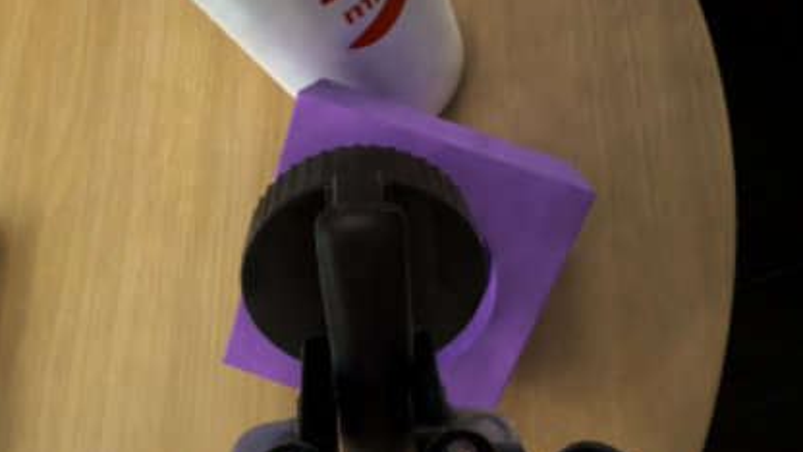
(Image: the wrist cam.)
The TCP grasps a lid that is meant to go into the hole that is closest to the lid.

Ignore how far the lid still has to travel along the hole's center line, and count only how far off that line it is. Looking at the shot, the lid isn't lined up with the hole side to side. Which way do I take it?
Right
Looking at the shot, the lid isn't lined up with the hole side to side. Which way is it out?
Left
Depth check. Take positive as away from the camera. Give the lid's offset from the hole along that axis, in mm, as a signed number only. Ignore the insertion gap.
-19.6
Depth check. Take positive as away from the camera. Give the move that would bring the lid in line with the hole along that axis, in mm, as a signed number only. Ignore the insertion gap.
+19.6
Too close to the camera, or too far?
Too close.
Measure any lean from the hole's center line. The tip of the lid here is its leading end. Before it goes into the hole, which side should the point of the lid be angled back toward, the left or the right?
It should be angled back toward the right.
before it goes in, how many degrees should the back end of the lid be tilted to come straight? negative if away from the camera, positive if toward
+12°
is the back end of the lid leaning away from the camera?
yes
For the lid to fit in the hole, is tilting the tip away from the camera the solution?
Yes
